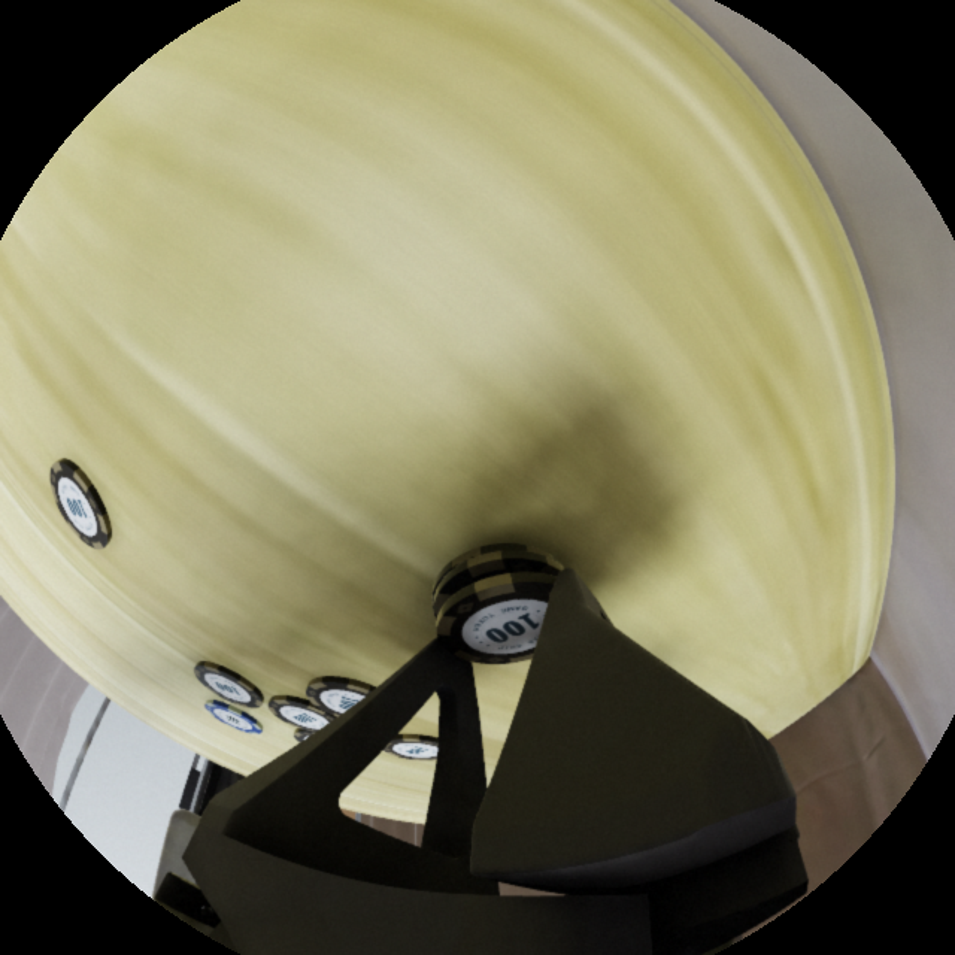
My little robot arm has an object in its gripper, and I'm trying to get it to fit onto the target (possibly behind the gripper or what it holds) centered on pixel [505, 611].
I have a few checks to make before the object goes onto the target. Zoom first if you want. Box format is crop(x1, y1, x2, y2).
crop(340, 450, 640, 750)
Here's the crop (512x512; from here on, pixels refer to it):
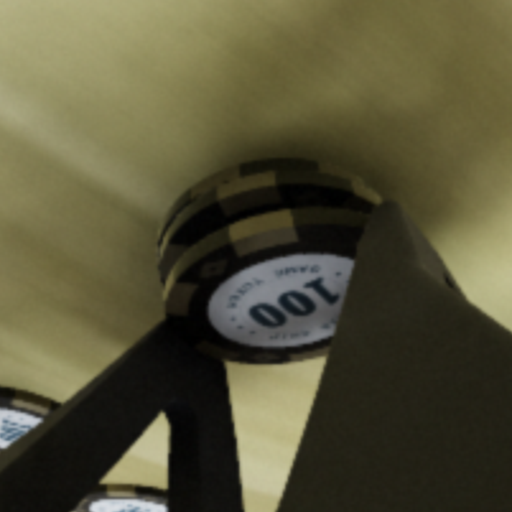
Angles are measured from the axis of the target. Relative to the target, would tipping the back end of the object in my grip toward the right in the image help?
No
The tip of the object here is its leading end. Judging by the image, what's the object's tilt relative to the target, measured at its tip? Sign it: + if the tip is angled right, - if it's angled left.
-2°
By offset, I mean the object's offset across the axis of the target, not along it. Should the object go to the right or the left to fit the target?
It should go to the left.
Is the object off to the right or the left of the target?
It's off to the right.
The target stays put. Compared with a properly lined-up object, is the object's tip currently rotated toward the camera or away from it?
The tip is rotated 5° toward the camera.
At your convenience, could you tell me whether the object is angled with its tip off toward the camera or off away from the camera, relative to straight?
Toward
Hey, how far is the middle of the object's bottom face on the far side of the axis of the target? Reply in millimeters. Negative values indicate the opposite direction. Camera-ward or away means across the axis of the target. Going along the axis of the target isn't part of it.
0.5
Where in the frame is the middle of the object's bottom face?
(290, 289)
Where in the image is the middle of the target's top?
(282, 274)
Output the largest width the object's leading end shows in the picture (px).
250
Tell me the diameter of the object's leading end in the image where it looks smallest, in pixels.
138
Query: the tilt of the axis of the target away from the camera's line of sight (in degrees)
50
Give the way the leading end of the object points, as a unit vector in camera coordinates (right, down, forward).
[-0.09, -0.54, 0.83]
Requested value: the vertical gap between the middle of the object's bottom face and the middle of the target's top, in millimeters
3.0
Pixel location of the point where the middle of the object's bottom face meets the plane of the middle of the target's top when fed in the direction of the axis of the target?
(288, 275)
